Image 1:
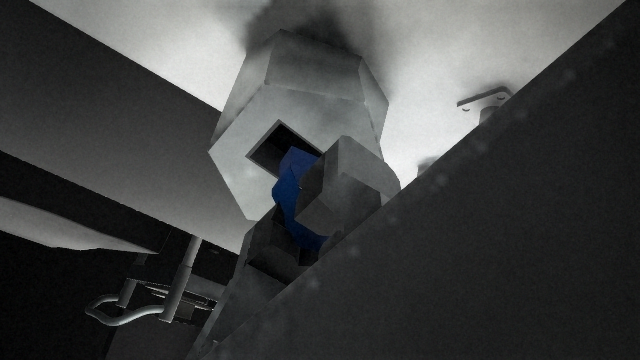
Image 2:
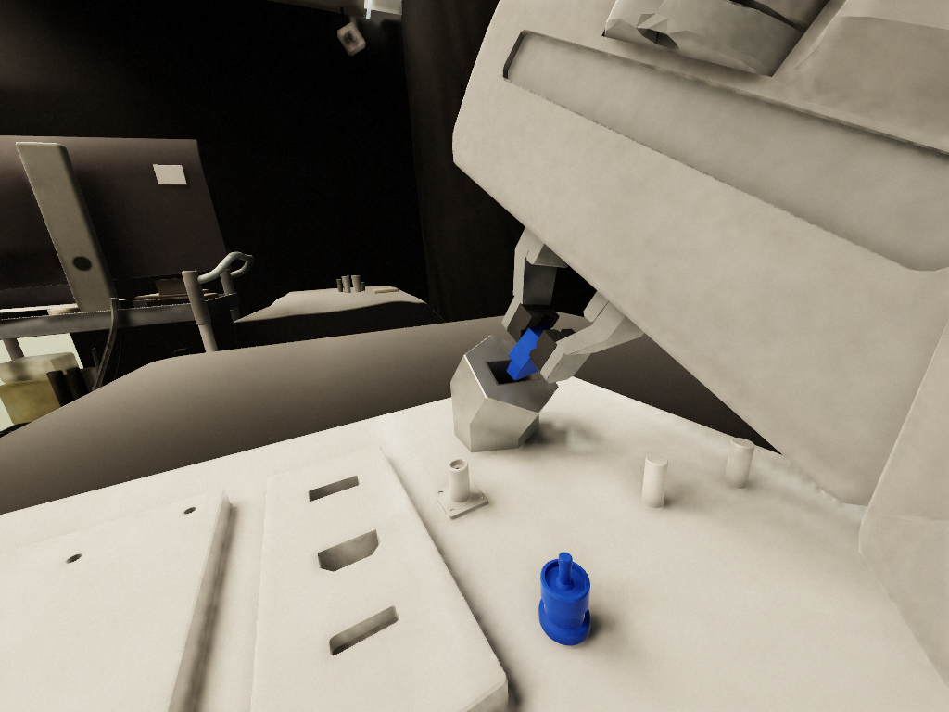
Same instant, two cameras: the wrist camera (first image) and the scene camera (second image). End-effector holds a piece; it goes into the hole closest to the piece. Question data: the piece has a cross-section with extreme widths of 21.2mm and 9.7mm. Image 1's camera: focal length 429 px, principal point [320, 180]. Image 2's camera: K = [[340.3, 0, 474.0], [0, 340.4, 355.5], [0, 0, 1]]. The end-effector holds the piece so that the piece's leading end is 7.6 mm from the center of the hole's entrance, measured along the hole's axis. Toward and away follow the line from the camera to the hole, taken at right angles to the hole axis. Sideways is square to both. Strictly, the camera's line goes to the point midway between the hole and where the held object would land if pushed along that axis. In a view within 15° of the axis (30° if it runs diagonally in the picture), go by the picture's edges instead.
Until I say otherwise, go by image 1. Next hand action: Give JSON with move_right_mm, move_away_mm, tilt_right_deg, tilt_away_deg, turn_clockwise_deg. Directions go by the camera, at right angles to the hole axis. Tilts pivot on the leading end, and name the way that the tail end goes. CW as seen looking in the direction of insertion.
{"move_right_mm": -4.3, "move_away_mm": 4.5, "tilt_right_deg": -3, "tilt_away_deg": -7, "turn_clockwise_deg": 10}
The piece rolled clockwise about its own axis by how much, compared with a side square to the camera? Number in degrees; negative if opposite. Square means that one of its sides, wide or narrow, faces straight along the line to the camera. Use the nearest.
+35
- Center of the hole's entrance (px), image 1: [300, 166]
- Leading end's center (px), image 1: [315, 167]
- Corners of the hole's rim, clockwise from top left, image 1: [280, 122], [349, 174], [317, 204], [249, 157]
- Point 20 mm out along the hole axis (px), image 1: [298, 209]
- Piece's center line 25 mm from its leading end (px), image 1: [322, 238]
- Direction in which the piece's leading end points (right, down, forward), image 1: [-0.07, -0.66, 0.75]
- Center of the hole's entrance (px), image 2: [512, 370]
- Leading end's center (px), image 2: [524, 370]
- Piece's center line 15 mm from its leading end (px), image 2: [535, 348]
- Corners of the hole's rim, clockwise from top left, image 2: [486, 362], [525, 358], [538, 379], [498, 384]
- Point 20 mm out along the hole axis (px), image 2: [530, 343]
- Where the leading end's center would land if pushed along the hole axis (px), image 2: [517, 380]
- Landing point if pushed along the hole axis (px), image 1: [315, 153]
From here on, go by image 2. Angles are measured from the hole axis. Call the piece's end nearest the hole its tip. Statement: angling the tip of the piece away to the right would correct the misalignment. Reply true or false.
false
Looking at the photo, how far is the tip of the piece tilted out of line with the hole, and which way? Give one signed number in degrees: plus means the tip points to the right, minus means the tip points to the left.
6°
